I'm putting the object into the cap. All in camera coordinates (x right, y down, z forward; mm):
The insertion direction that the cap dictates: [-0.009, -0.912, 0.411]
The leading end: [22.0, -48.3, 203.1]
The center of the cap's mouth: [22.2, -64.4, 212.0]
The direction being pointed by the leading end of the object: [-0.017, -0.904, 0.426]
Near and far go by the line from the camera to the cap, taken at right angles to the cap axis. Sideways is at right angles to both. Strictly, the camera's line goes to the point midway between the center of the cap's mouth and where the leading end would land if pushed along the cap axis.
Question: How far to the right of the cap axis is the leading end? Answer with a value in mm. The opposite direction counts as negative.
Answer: -0.1

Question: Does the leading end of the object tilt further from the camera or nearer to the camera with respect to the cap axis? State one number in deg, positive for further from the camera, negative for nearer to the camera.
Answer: 1

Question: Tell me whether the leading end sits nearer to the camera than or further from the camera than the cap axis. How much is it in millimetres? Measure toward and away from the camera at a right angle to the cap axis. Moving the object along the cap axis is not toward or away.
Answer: 1.5 mm nearer

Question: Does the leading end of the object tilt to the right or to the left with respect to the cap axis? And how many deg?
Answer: 1° left
